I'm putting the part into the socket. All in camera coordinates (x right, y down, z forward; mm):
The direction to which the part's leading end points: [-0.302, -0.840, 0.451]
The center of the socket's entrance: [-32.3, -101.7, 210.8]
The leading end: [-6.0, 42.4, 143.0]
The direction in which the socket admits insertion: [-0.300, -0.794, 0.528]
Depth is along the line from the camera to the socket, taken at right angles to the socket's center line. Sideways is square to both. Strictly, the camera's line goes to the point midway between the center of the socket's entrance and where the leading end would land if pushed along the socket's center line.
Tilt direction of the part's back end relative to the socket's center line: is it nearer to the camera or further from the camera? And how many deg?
further, 5°

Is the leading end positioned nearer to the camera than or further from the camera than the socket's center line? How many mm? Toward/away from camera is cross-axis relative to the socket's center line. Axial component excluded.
further, 20 mm

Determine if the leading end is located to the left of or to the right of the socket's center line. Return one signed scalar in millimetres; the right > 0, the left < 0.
-25
